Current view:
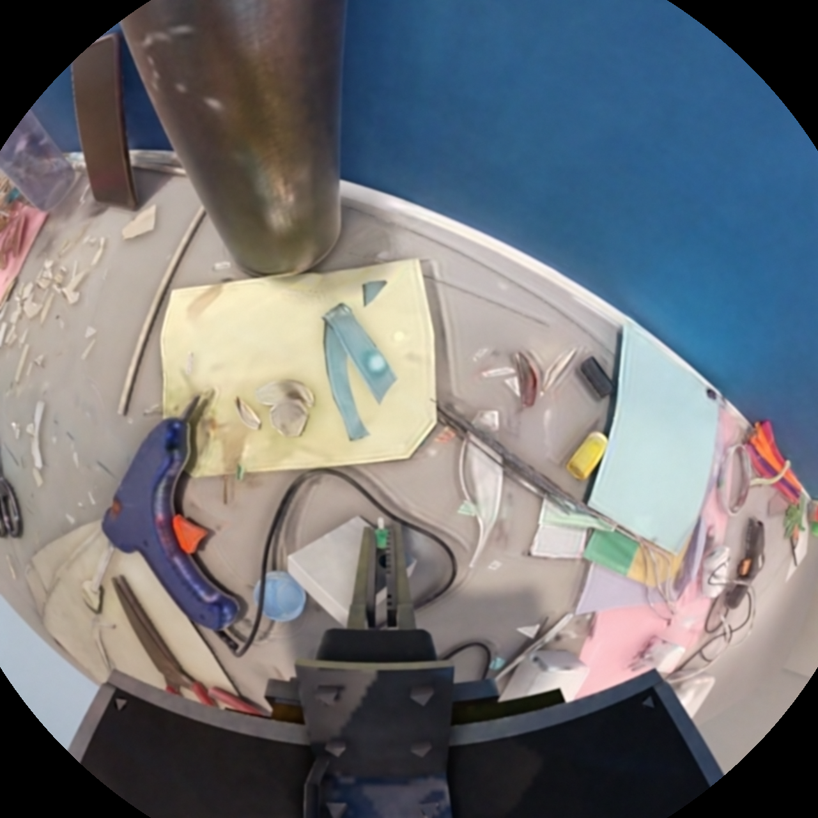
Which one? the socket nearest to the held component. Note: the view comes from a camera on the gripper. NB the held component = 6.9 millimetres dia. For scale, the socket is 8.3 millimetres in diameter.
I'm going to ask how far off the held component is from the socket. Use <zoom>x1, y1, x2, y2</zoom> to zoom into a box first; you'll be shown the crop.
<zoom>320, 500, 420, 600</zoom>
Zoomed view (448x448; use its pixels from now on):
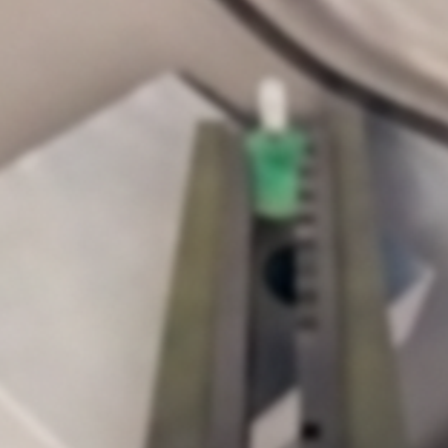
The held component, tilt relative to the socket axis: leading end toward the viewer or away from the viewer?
Toward
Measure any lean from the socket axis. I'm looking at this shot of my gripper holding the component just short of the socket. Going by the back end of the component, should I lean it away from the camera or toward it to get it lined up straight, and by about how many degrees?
Toward the camera, 7°
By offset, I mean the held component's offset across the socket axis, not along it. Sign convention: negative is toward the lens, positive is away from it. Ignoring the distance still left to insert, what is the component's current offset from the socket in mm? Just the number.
1.0
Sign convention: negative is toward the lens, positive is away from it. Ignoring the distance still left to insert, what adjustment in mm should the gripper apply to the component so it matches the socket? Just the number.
-1.0
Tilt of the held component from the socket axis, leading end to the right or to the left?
Right
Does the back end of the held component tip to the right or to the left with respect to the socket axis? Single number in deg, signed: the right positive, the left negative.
-16
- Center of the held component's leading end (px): (280, 200)
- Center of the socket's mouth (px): (305, 277)
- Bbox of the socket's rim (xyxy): [270, 250, 340, 304]
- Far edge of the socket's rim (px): (313, 252)
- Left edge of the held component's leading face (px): (250, 198)
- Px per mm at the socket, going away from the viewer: 6.4
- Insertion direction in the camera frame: [-0.23, 0.88, 0.41]
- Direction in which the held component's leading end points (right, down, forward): [0.02, 0.96, 0.27]
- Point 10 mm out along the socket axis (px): (322, 225)
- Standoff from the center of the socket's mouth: 10.9 mm
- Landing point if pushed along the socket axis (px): (264, 258)
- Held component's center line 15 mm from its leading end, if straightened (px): (306, 112)
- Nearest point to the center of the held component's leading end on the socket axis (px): (324, 220)
